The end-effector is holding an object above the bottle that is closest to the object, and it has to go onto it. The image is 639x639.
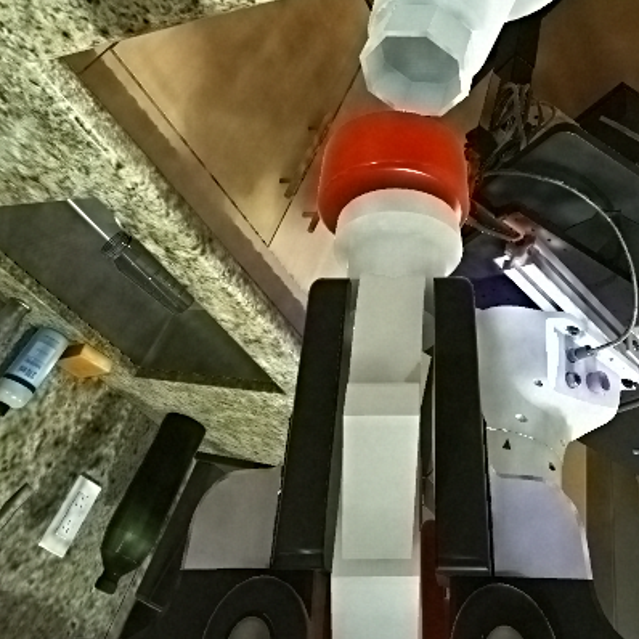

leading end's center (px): (394, 162)
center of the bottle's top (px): (413, 75)
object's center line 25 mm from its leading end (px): (391, 257)
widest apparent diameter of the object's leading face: 141 px
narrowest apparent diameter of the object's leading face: 96 px
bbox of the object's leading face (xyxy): [323, 110, 464, 207]
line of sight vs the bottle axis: 42 degrees
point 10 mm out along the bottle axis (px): (402, 102)
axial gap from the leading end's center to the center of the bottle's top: 16 mm
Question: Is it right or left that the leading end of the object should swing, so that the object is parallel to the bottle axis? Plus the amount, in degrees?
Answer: 13 degrees right
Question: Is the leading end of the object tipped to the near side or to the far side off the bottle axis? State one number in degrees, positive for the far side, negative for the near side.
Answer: +4
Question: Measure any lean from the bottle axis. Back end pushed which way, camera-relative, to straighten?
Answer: Away from the camera.
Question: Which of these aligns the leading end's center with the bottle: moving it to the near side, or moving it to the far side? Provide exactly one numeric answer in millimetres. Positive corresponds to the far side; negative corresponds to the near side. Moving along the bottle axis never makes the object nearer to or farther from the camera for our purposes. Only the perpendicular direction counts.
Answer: -14
